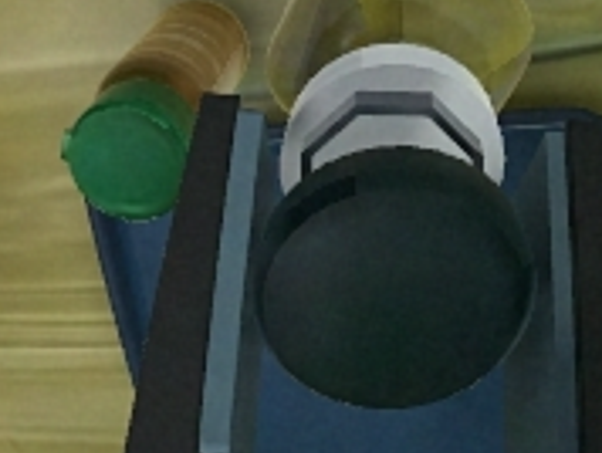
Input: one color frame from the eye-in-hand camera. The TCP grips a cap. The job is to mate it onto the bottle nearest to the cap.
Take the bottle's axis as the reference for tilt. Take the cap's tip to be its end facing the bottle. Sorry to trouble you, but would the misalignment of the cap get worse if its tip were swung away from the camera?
Yes
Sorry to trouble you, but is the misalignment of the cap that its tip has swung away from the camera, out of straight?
Yes
